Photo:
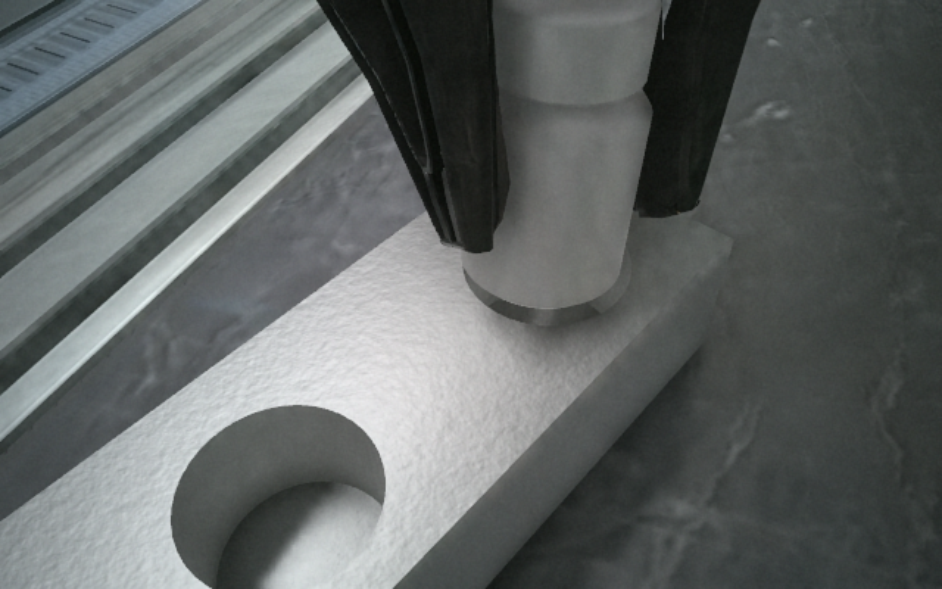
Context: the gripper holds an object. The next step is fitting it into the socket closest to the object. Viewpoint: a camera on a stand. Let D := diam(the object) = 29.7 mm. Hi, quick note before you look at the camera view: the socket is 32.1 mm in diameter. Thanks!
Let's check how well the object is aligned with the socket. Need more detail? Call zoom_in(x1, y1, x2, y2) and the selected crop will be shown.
zoom_in(360, 0, 860, 500)
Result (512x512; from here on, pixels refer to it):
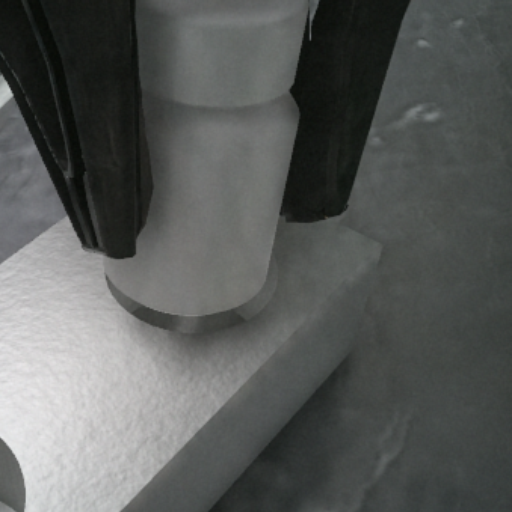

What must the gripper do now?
Swing the object's top 3° left and 8° closer to the camera, pivoting on its leading end. Move the object 1.3 mm right and 2.6 mm farther from the camera. Then guide it straight in.

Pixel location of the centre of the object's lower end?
[183, 269]

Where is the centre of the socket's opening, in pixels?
[190, 267]

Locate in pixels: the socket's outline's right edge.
[278, 271]

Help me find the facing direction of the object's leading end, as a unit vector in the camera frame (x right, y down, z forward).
[-0.04, 0.76, 0.65]

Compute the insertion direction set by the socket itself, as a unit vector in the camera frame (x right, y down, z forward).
[0.03, 0.67, 0.74]

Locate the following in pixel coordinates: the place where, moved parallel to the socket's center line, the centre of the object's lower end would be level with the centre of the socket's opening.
[183, 277]
